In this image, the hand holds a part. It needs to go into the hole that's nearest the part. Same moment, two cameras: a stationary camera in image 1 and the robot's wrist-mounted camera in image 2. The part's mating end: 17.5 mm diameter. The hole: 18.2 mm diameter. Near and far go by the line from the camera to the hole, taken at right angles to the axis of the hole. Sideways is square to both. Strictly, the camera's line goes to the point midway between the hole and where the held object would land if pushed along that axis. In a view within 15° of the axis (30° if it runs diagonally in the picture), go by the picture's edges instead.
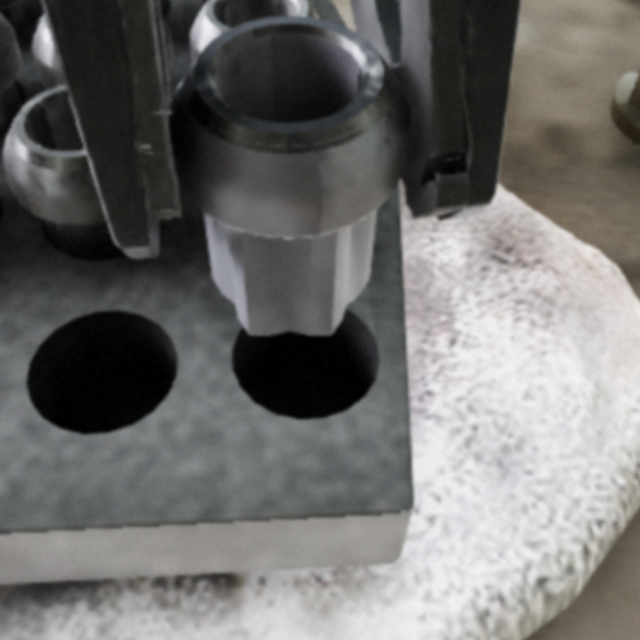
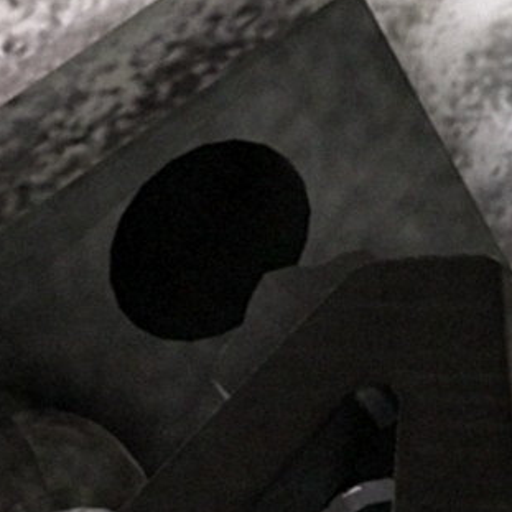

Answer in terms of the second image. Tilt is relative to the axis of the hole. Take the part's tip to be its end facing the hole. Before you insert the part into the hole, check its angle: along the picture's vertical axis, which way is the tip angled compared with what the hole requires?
Down
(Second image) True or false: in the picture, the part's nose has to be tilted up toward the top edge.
True
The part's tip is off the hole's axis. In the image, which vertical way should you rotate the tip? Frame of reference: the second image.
Up
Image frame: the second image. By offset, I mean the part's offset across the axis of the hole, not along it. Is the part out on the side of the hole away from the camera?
Yes
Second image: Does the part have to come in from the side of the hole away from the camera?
Yes
